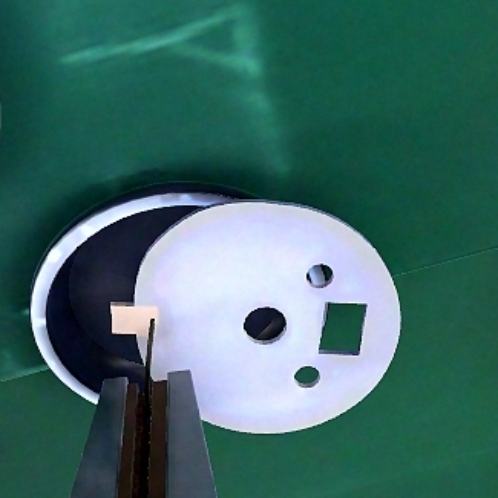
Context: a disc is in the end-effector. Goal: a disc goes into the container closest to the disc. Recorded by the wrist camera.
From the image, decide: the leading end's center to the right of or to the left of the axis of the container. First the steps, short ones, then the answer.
Leading end at (254, 323), container at (180, 316)
Gap along the axis ≈ 15.7 mm
Pushed straight in, it lands at (245, 276)
Its miss has a component of 70.2 px to the right
Scale that way ≈ 4.56 px/mm
Offset = 70.2 / 4.56 = 15.4 mm
Answer: Right

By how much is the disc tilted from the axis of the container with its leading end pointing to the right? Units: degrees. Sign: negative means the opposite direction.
1

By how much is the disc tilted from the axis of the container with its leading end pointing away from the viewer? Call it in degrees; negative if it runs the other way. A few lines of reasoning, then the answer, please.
If it were straight, the disc would be seen about 41° from end-on
It's seen about 30° from end-on
Its rear end leans 41 - 30 = 11° toward the viewer, so its leading end points away from the viewer
Answer: 11

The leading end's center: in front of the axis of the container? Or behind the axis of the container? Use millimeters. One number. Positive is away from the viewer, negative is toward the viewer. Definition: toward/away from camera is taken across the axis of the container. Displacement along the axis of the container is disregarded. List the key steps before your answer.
Leading end at (254, 323), container at (180, 316)
Gap along the axis ≈ 15.7 mm
Pushed straight in, it lands at (245, 276)
Its miss has a component of 29.7 px toward the viewer
Scale that way ≈ 3.53 px/mm
Offset = 29.7 / 3.53 = 8.4 mm
Answer: -8.4

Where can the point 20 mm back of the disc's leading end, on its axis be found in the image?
(263, 376)

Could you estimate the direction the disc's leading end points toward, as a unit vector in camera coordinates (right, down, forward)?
[-0.02, -0.47, 0.88]

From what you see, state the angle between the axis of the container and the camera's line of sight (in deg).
40

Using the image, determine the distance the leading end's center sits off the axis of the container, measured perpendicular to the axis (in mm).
17.5
